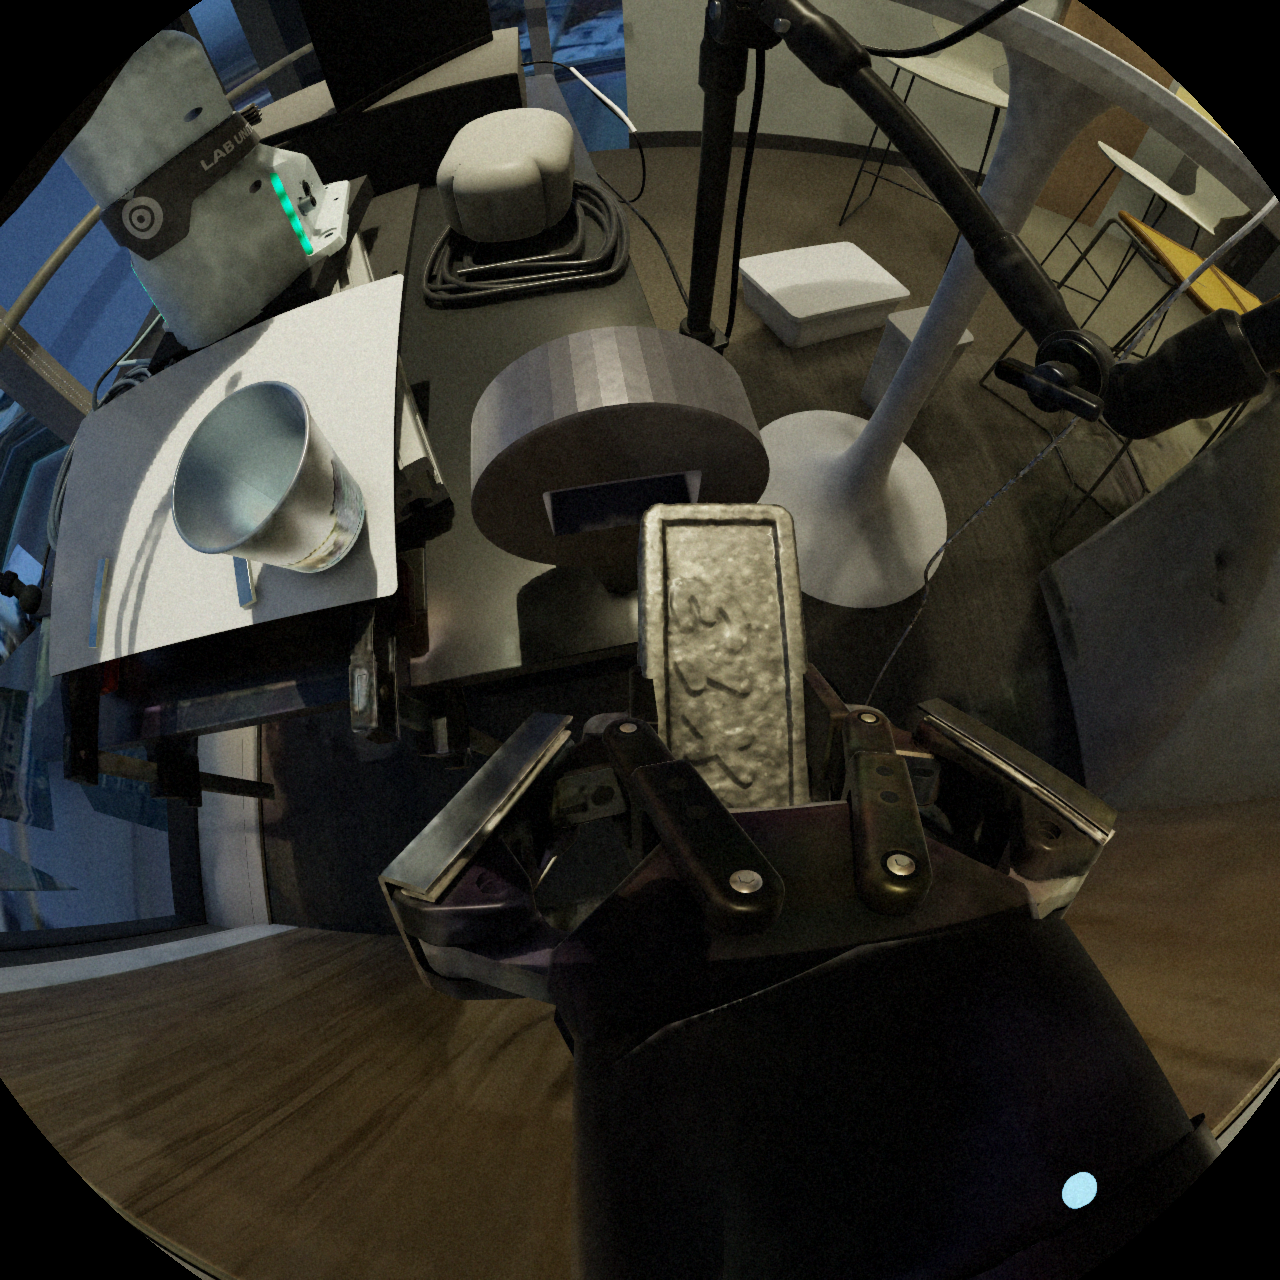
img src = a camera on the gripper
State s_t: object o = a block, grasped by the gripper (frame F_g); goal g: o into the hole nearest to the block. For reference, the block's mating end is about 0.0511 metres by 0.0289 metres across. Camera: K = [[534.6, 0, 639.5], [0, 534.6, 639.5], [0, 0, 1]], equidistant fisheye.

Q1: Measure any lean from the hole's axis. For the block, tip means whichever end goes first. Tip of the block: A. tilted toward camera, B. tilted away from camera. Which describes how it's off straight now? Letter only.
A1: A
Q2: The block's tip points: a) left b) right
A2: b
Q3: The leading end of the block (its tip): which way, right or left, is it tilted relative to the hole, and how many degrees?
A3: Right, 8°
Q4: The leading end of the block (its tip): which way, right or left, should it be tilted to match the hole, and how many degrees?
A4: Left, 8°
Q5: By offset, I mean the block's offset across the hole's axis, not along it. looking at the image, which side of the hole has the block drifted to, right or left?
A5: right
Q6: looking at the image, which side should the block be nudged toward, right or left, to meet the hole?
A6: left
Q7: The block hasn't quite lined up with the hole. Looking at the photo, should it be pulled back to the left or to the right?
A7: It should be pulled back to the left.
